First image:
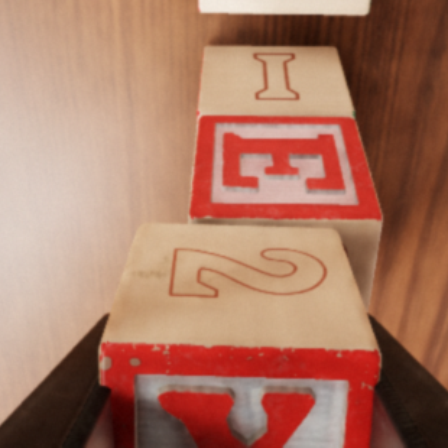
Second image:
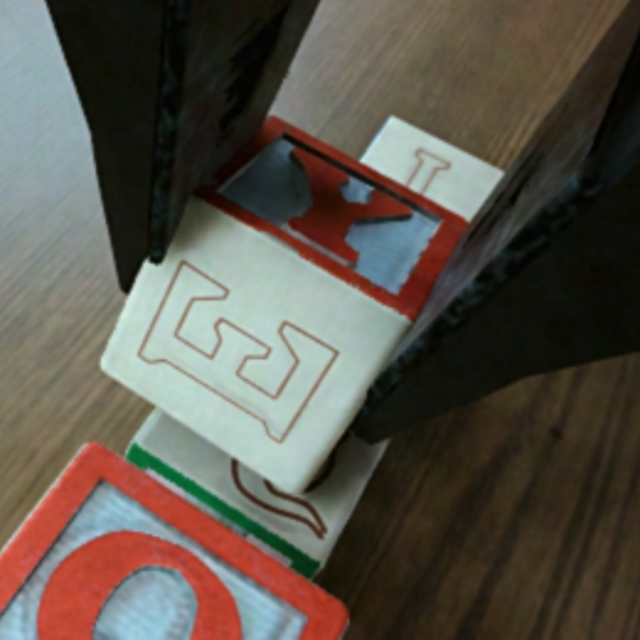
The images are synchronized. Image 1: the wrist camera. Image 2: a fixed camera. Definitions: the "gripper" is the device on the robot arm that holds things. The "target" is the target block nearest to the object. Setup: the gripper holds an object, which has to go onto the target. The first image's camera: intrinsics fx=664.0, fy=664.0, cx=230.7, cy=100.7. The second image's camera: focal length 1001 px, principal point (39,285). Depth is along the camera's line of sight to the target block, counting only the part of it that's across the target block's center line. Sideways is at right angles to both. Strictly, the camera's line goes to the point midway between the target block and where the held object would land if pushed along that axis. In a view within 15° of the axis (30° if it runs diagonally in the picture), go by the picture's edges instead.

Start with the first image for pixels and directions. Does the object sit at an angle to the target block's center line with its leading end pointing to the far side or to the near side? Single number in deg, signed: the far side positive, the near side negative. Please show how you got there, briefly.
If it were straight, the object would be seen about 48° from end-on
It's seen about 32° from end-on
Its rear end leans 48 - 32 = 16° to the near side, so its leading end points to the far side
Answer: 16

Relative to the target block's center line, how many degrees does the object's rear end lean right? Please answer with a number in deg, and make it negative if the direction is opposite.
1

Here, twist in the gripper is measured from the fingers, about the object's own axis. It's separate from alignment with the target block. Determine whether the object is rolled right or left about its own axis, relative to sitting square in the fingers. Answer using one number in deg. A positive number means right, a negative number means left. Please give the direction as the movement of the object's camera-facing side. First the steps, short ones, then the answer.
Across its leading end, its midline runs from (137,310) to (332,316)
Square in the fingers, that would run from (137,312) to (333,314)
So it's rolled about 1° right
Answer: 1

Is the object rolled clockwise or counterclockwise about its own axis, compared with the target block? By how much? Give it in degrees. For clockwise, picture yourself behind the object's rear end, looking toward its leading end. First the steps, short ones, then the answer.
Across its leading end, its midline runs from (137,310) to (332,316)
Matched to the target block, that would run from (137,312) to (333,314)
So it's rolled about 1° clockwise
Answer: 1° clockwise

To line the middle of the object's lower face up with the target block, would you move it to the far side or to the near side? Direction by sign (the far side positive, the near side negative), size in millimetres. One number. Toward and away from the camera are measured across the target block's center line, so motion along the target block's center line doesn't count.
0.4
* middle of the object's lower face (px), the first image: (235,313)
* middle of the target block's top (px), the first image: (281,291)
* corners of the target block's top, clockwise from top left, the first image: (187,216), (385,219), (363,355), (192,353)
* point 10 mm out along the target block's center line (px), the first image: (285,342)
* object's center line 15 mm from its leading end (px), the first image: (235,376)
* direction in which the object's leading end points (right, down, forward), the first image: [0.00, -0.25, 0.97]
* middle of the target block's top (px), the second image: (273,423)
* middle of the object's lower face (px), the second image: (236,377)
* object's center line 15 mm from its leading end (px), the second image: (281,296)
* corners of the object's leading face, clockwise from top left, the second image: (93,368), (187,276), (364,384), (296,502)
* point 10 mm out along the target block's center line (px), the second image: (295,385)
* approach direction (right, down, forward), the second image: [-0.12, 0.61, 0.78]
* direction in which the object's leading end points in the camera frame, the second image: [-0.27, 0.75, 0.60]
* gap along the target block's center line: 4.7 mm
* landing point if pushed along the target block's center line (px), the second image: (227,394)
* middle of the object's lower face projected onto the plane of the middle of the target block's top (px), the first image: (235,290)
